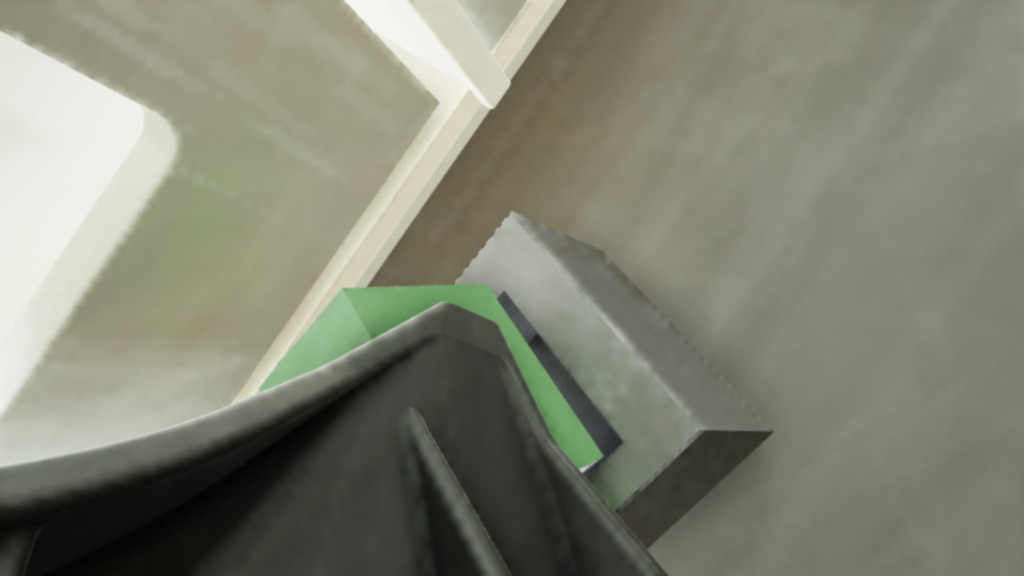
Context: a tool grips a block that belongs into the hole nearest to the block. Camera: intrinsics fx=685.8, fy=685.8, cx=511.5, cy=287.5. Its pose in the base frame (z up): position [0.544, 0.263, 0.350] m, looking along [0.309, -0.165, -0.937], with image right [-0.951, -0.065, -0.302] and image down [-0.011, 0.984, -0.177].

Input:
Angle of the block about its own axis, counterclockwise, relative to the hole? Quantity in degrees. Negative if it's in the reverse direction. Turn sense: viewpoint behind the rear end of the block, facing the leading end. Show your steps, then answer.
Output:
Across its leading end, its midline runs from (446, 325) to (554, 494)
Matched to the hole, that would run from (438, 334) to (564, 485)
So it's rolled about 8° clockwise
So: -8
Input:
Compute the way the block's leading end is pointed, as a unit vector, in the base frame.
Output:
[-0.27, -0.19, -0.94]
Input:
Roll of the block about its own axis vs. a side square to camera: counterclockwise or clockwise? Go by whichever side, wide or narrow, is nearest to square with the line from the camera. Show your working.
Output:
Across its leading end, its midline runs from (446, 325) to (554, 494)
Square to the camera, that would run from (471, 308) to (525, 507)
So it's rolled about 21° counterclockwise
So: counterclockwise
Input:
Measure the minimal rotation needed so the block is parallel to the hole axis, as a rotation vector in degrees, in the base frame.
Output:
[11, 3, -4]
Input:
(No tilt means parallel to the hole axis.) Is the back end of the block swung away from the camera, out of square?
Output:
No
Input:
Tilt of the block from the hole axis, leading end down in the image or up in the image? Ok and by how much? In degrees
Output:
up, 11°
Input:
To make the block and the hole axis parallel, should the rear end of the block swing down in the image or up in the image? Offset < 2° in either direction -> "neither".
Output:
up
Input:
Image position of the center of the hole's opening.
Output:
(514, 408)
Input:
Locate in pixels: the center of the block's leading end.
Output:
(497, 405)
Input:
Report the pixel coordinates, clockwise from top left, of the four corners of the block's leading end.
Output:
(486, 283), (604, 456), (508, 528), (409, 363)
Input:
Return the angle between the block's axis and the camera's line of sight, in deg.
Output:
36°
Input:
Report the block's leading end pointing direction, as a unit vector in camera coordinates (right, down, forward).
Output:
[0.55, -0.02, 0.83]
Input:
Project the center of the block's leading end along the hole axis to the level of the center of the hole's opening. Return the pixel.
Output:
(515, 406)
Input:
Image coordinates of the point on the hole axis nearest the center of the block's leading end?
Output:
(497, 407)
